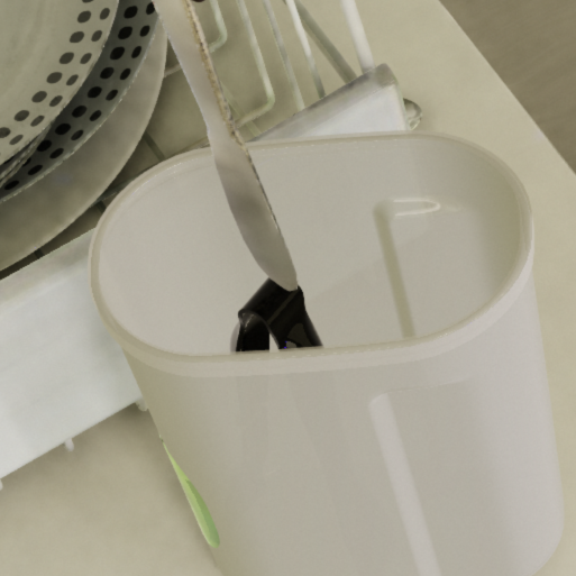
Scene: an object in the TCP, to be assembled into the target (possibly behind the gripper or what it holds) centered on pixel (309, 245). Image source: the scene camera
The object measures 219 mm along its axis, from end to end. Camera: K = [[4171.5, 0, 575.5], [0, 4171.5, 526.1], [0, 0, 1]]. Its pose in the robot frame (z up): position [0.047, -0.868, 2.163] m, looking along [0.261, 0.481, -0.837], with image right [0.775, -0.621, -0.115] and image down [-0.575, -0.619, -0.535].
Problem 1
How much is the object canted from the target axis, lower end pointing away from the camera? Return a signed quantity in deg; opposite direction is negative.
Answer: 4
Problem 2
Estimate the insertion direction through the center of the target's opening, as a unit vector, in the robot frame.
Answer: [0.00, 0.00, -1.00]
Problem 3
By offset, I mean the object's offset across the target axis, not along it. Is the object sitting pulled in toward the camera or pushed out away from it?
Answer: Pulled in toward the camera, 18.8 mm.
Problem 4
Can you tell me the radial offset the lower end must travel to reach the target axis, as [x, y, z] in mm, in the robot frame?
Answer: [18.3, 12.5, 0.0]
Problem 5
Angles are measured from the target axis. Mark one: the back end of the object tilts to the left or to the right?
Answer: left
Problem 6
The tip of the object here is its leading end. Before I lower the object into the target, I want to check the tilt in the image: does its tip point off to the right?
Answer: Yes
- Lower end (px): (288, 289)
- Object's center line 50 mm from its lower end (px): (260, 217)
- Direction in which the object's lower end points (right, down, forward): [0.14, 0.47, 0.87]
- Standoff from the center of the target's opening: 2.3 mm
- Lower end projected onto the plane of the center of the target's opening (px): (289, 292)
